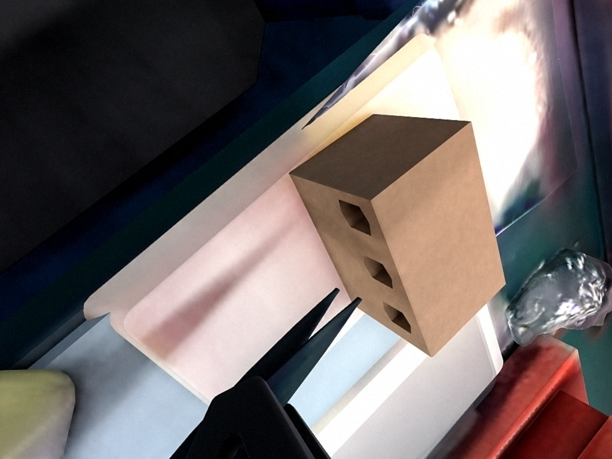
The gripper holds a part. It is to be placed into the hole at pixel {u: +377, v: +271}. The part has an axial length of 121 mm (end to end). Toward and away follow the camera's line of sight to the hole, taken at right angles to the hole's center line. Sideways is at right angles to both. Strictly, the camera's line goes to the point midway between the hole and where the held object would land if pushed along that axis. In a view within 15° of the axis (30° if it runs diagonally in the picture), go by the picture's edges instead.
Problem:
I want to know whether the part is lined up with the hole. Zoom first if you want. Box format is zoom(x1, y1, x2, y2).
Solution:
zoom(190, 150, 450, 410)
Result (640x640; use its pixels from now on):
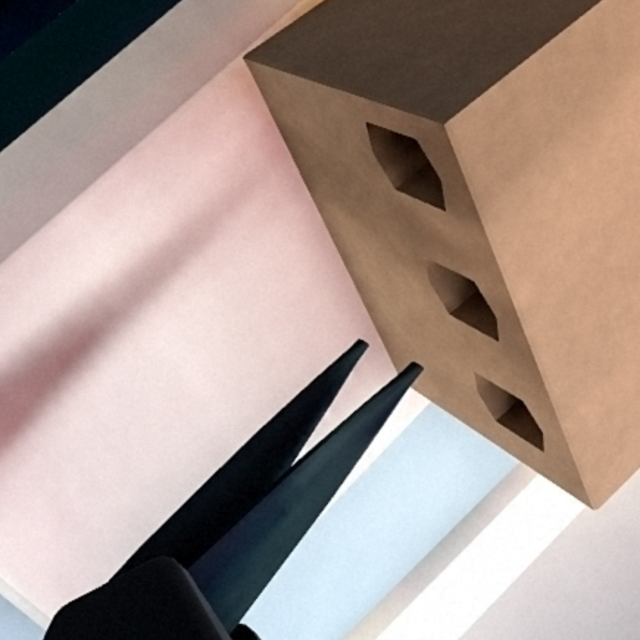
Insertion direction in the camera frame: [0.76, -0.58, 0.30]
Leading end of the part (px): (391, 351)
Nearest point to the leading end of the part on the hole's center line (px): (379, 369)
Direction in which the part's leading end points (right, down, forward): [0.66, -0.68, 0.32]
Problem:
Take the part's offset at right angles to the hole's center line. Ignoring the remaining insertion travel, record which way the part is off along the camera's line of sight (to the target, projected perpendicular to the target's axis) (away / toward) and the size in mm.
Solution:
Toward, 9.0 mm
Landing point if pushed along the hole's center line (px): (477, 277)
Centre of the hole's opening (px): (461, 299)
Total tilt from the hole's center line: 8.1°
